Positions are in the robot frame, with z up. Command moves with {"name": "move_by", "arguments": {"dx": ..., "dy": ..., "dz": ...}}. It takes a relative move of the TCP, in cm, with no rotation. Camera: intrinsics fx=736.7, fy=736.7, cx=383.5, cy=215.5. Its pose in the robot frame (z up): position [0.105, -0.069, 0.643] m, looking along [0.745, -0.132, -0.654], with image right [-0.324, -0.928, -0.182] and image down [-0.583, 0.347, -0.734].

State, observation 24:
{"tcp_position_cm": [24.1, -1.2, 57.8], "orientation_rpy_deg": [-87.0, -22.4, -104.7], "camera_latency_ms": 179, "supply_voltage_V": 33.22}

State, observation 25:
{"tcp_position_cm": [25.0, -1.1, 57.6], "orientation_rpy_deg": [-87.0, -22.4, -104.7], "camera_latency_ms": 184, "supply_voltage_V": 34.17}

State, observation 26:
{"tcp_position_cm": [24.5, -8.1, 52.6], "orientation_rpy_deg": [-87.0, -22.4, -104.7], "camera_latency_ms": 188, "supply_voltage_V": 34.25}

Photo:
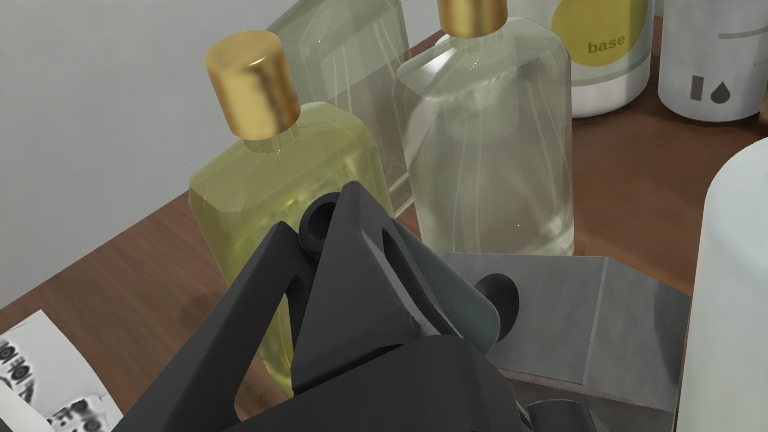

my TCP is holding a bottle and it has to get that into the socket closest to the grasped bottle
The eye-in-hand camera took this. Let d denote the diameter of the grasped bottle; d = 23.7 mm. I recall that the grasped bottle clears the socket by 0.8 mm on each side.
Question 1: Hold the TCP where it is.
{"name": "move_by", "arguments": {"dx": 0.0, "dy": 0.0, "dz": 0.0}}

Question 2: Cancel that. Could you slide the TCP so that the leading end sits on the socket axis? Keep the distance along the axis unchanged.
{"name": "move_by", "arguments": {"dx": 1.1, "dy": -0.3, "dz": 0.3}}

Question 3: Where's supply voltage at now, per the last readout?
34.25 V
